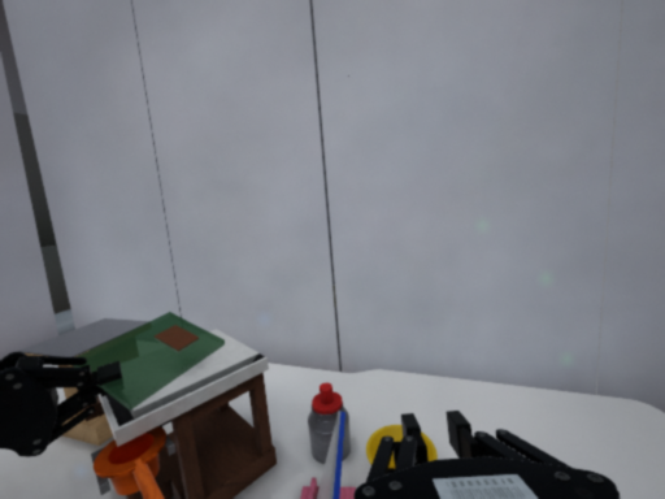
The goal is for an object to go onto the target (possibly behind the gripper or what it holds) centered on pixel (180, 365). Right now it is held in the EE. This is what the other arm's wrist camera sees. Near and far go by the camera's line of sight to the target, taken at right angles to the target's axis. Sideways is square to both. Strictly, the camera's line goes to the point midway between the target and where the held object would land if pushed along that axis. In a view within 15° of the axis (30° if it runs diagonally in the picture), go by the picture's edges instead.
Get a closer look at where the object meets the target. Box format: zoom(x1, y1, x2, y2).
zoom(0, 89, 410, 499)
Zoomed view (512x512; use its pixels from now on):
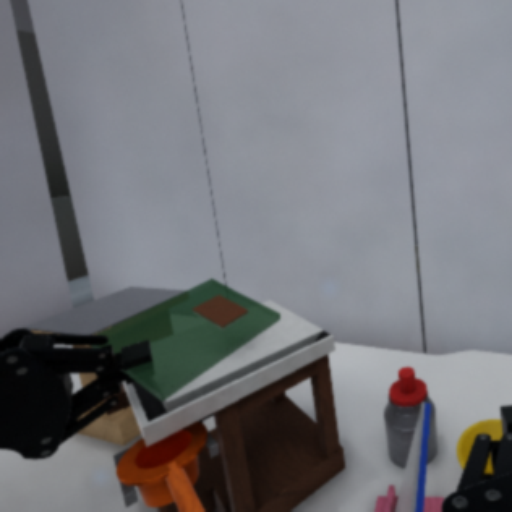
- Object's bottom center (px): (192, 331)
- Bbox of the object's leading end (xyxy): [89, 284, 280, 402]
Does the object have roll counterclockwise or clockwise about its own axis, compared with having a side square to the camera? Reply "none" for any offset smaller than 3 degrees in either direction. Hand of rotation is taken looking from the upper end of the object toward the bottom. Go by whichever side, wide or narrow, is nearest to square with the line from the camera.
Counterclockwise
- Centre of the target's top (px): (224, 345)
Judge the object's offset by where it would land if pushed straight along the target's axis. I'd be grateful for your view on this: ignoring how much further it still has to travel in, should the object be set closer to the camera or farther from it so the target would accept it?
farther
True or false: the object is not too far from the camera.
True
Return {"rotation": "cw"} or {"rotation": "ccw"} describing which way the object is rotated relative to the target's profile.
{"rotation": "ccw"}
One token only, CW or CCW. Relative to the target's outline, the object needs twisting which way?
CW
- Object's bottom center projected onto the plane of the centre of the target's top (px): (197, 362)
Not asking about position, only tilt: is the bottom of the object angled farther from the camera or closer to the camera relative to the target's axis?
Farther
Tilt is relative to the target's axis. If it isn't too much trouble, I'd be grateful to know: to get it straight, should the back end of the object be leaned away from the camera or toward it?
Away
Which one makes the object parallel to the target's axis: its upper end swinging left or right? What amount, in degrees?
Left, 2.5 degrees
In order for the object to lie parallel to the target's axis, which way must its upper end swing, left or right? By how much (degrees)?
Left, 2.5 degrees
